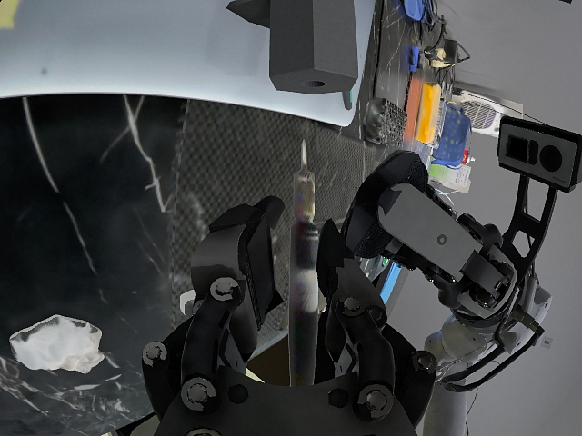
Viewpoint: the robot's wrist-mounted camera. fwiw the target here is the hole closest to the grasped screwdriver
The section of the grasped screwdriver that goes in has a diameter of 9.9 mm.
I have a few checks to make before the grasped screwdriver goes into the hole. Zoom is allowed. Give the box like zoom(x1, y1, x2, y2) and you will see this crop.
zoom(210, 50, 390, 230)
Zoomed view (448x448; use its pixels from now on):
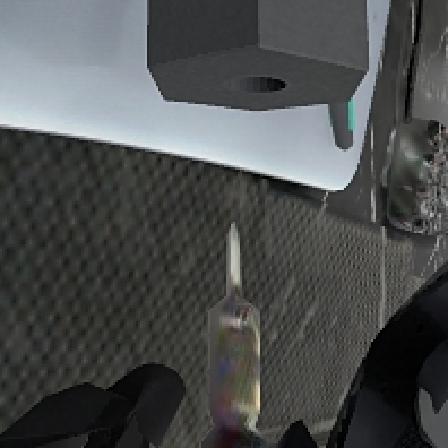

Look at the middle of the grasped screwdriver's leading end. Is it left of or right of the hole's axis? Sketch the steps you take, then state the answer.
Leading end at (233, 220), hole at (257, 84)
Gap along the axis ≈ 26.9 mm
Pushed straight in, it lands at (232, 91)
Its miss has a component of 24.8 px left
Scale that way ≈ 5.09 px/mm
Offset = 24.8 / 5.09 = 4.9 mm
=> Left

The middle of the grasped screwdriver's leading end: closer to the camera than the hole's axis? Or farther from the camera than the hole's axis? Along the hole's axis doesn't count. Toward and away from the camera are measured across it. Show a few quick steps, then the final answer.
Leading end at (233, 220), hole at (257, 84)
Gap along the axis ≈ 26.9 mm
Pushed straight in, it lands at (232, 91)
Its miss has a component of 6.4 px farther from the camera
Scale that way ≈ 1.34 px/mm
Offset = 6.4 / 1.34 = 4.8 mm
=> Farther

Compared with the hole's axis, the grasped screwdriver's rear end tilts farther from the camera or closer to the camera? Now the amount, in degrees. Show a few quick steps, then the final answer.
If it were straight, the grasped screwdriver would be seen about 86° from end-on
It's seen about 69° from end-on
Its rear end leans 86 - 69 = 17° closer to the camera, so its leading end points farther from the camera
=> Closer, 17°
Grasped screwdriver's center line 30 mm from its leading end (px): (234, 369)
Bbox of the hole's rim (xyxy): [228, 76, 286, 92]
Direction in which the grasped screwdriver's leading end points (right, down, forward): [0.00, -1.00, 0.07]
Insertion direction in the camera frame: [0.00, -0.98, -0.22]
